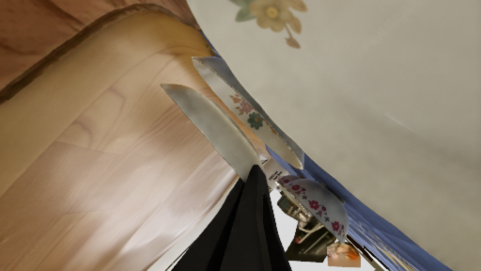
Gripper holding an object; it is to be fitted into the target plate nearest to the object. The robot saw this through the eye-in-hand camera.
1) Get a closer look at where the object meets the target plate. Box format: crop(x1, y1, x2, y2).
crop(140, 10, 370, 240)
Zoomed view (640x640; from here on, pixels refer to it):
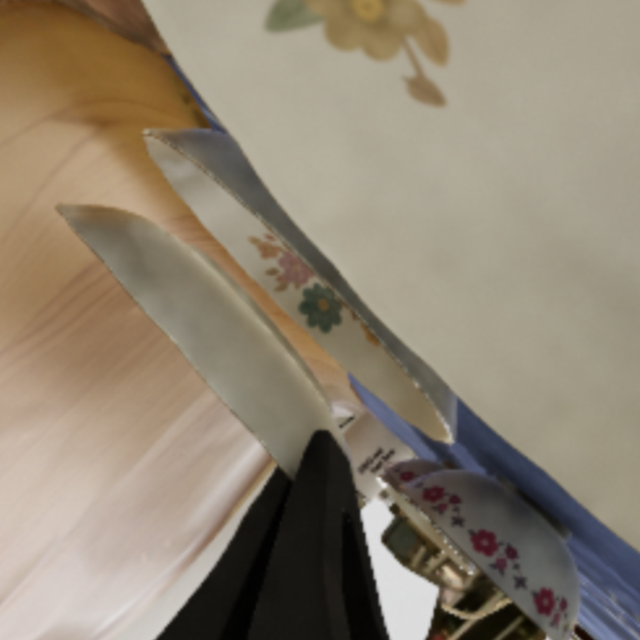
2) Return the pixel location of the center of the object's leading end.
[258, 331]
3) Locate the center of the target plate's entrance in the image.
[294, 297]
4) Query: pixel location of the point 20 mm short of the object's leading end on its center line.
[203, 378]
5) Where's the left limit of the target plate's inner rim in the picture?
[153, 155]
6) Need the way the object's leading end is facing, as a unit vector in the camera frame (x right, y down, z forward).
[0.75, -0.65, 0.14]
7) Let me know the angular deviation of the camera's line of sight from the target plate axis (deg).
83.9°
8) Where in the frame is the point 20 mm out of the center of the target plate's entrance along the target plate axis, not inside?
[244, 347]
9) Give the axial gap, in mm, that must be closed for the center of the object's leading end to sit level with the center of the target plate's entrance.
14.0 mm
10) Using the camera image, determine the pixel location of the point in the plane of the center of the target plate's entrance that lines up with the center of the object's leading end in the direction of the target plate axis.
[293, 296]
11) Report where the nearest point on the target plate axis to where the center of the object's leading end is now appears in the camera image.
[259, 332]
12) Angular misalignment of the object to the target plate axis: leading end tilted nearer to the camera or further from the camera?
further
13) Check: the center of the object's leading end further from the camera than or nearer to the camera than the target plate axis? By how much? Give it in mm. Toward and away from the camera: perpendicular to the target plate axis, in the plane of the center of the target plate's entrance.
Unclear from this view: probably between 22.0 mm nearer and 7.0 mm further. A closer look or another angle would help.
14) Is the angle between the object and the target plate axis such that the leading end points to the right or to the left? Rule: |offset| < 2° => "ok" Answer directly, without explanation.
right
